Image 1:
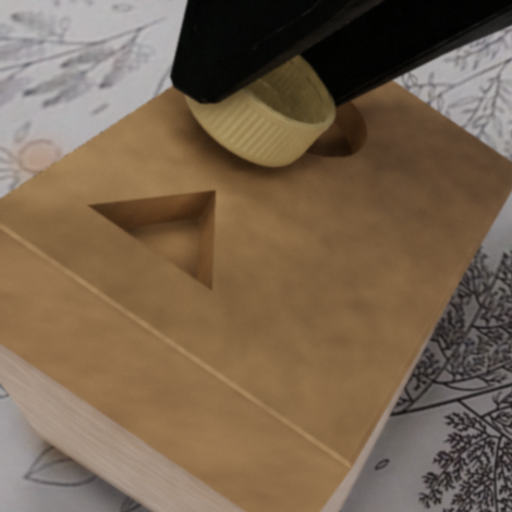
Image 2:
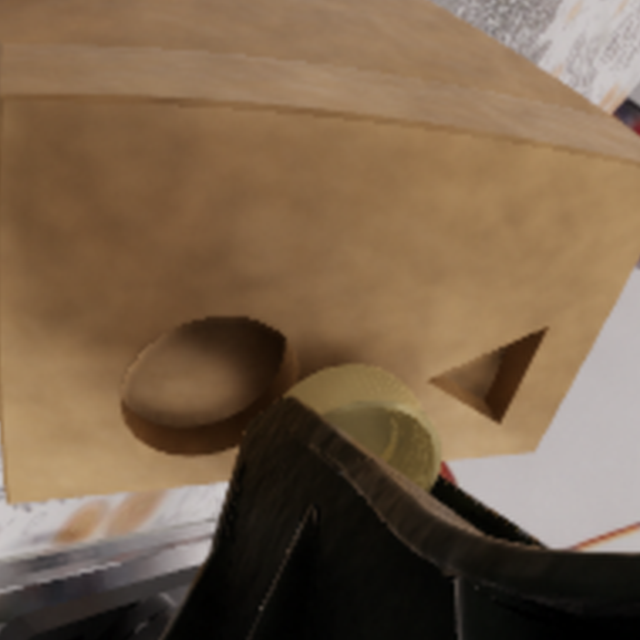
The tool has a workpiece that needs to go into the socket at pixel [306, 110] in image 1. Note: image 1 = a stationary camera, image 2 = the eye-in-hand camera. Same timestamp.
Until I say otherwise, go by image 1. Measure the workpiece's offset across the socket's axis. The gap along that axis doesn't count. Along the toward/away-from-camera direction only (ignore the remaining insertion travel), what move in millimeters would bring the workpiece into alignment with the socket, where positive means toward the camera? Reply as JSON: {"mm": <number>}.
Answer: {"mm": -22.9}
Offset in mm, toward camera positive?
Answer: 22.9 mm
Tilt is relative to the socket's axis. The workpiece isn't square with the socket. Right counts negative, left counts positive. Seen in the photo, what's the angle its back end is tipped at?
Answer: -11°
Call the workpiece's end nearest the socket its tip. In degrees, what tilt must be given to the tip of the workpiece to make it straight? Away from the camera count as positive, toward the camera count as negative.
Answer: +5°
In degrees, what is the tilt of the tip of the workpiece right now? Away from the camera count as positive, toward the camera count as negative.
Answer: -5°
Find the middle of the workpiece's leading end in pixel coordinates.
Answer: (240, 118)
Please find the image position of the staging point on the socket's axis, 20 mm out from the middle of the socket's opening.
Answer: (344, 46)
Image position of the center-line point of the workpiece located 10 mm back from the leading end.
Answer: (268, 86)
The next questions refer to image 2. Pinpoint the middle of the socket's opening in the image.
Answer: (210, 391)
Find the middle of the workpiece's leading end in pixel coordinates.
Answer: (340, 430)
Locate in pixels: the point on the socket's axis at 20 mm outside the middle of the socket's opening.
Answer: (240, 474)
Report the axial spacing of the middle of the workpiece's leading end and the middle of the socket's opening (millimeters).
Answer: 4.9
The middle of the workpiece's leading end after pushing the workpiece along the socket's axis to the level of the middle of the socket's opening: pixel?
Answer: (331, 412)
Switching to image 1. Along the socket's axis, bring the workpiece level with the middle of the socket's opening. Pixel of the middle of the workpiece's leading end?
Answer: (231, 134)
